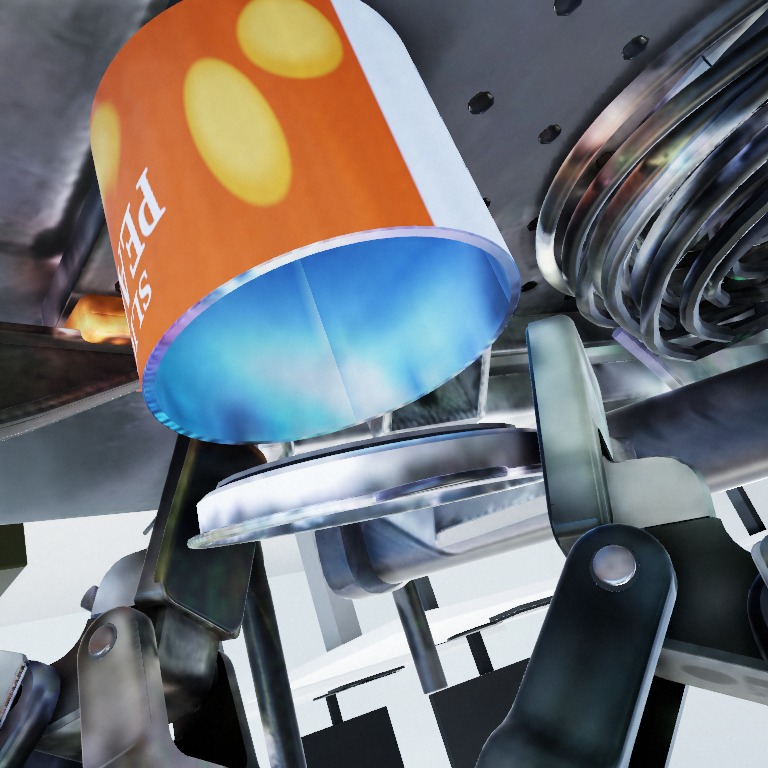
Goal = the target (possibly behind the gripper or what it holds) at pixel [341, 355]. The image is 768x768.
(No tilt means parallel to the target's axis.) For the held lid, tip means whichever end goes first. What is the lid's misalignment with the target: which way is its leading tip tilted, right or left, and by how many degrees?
Right, 7 degrees
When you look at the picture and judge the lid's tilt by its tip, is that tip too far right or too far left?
The tip is too far right.
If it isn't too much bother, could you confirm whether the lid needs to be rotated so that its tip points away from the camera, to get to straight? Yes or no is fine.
Yes
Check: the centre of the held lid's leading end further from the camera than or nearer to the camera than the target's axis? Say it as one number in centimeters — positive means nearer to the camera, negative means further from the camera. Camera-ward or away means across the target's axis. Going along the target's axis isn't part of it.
-1.22
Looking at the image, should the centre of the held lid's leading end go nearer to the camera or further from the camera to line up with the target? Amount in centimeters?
Nearer, 1.22 cm
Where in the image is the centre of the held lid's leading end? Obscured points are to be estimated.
(368, 460)
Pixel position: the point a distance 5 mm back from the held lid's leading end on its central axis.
(374, 488)
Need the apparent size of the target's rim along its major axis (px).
374 px
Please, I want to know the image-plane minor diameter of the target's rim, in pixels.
174 px
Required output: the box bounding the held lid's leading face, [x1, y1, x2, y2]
[216, 422, 516, 491]
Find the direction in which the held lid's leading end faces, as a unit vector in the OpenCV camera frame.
[-0.20, -0.96, 0.22]
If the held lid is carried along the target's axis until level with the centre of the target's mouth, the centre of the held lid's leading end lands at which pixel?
(344, 386)
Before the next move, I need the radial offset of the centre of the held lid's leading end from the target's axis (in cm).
1.22 cm
